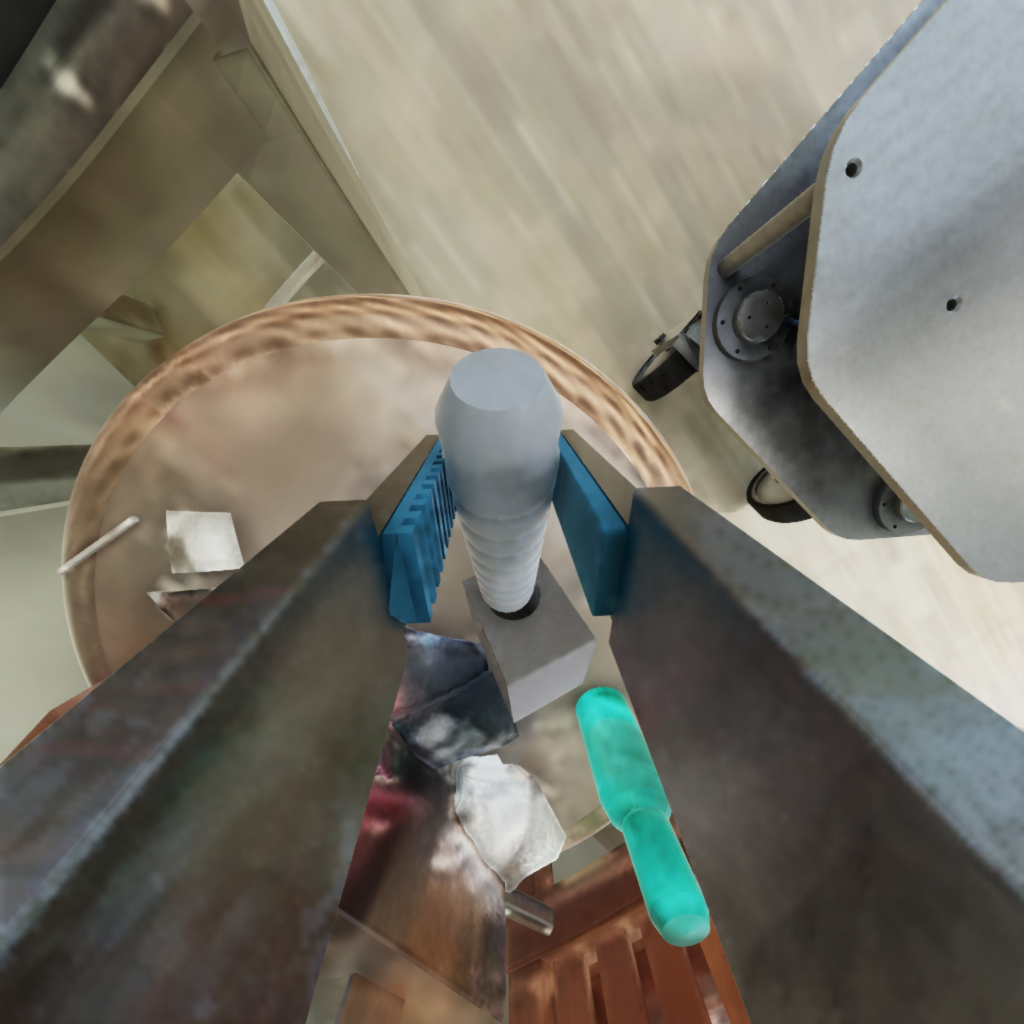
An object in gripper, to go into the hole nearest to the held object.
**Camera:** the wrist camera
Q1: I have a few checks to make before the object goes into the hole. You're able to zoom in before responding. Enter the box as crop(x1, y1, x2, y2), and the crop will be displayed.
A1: crop(370, 410, 660, 700)
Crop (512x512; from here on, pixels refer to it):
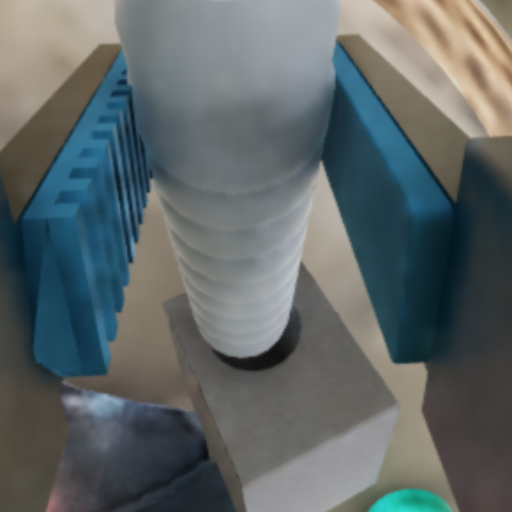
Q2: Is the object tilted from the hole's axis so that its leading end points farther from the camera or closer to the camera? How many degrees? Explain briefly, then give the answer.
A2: If it were straight, the object would be seen about 32° from end-on
It's seen about 17° from end-on
Its back end leans 32 - 17 = 15° closer to the camera, so its leading end points farther from the camera
Final answer: farther, 15 degrees
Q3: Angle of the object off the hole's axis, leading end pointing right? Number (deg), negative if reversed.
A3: -1
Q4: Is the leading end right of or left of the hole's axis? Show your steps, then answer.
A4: Leading end at (242,311), hole at (253,326)
Gap along the axis ≈ 7.7 mm
Pushed straight in, it lands at (243,326)
Its miss has a component of 9.7 px left
Scale that way ≈ 3.48 px/mm
Offset = 9.7 / 3.48 = 2.8 mm
Final answer: left
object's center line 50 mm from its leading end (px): (238,238)
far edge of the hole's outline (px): (249,285)
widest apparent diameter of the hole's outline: 95 px
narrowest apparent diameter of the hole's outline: 84 px
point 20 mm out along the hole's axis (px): (250,285)
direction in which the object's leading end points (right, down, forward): [0.00, 0.50, 0.87]
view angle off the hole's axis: 31 degrees
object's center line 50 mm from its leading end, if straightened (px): (228,185)
